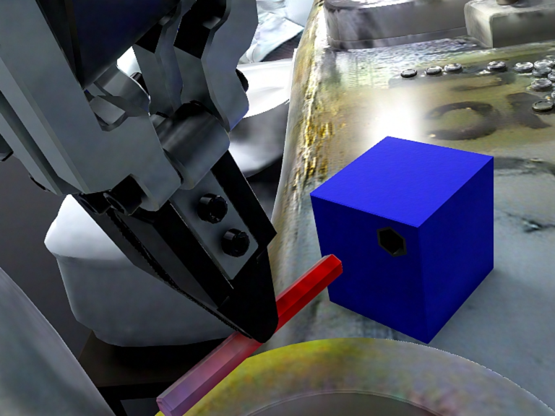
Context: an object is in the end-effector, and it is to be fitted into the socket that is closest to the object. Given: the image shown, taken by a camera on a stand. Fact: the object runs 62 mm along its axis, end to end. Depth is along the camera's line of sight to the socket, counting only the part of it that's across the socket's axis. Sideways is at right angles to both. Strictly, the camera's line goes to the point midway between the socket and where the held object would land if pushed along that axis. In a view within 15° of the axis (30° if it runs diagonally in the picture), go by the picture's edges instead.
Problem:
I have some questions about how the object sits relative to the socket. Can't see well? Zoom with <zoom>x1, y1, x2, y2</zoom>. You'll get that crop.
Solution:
<zoom>220, 190, 430, 400</zoom>
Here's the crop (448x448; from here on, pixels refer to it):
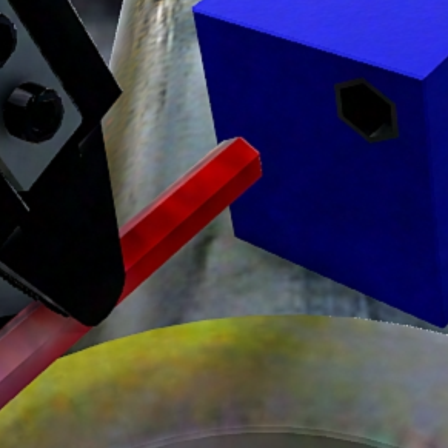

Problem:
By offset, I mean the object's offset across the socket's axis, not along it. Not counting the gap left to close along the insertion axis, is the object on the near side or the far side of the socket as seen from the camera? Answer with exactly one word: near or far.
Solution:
far

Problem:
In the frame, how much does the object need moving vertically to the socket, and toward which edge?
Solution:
6.2 mm, toward the bottom edge

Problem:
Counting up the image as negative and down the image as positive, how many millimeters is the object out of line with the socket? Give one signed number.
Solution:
-6.2 mm

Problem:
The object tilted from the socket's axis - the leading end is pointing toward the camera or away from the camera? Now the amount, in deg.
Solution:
Away, 1.6°

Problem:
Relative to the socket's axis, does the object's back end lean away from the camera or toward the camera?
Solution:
Toward
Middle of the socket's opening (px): (366, 110)
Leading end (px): (245, 155)
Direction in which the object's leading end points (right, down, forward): [0.66, -0.48, 0.58]
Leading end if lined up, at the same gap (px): (300, 171)
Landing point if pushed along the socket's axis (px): (311, 97)
